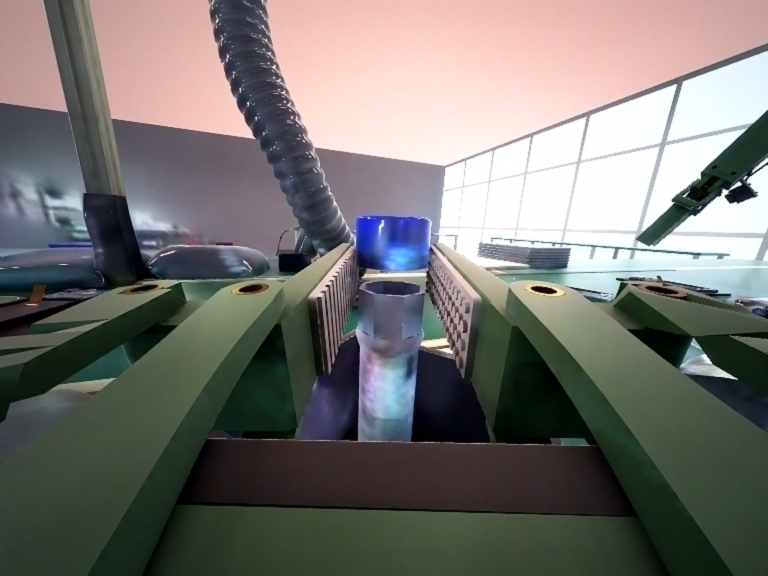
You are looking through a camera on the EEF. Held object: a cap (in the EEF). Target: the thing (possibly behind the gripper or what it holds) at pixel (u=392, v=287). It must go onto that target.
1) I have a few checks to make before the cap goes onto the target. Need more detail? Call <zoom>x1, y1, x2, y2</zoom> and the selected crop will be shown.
<zoom>340, 190, 480, 330</zoom>
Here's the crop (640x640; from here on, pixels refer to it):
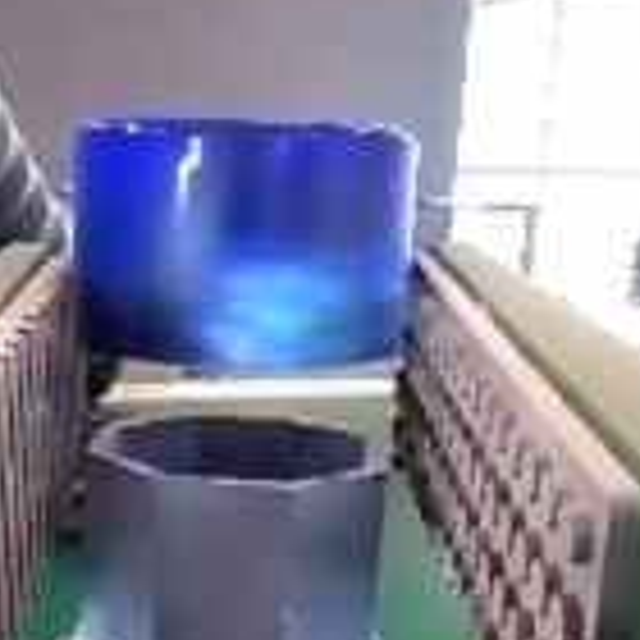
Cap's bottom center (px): (236,338)
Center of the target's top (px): (238,445)
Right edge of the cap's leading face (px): (402,344)
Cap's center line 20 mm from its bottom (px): (244,140)
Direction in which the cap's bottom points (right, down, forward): [-0.03, 0.97, 0.26]
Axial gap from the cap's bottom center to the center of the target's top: 8 mm
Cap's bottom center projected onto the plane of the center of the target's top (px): (233,411)
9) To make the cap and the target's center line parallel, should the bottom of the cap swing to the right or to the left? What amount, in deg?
Left, 1 deg
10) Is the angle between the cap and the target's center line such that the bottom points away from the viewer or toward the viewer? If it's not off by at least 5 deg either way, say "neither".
neither
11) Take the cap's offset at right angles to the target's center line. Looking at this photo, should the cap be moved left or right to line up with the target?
It should be moved right.
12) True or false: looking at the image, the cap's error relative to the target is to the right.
False
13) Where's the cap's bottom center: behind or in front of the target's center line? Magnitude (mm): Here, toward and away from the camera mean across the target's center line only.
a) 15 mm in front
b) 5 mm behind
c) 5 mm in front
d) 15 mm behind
d
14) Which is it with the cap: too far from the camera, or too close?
Too far from the camera, 15 mm.
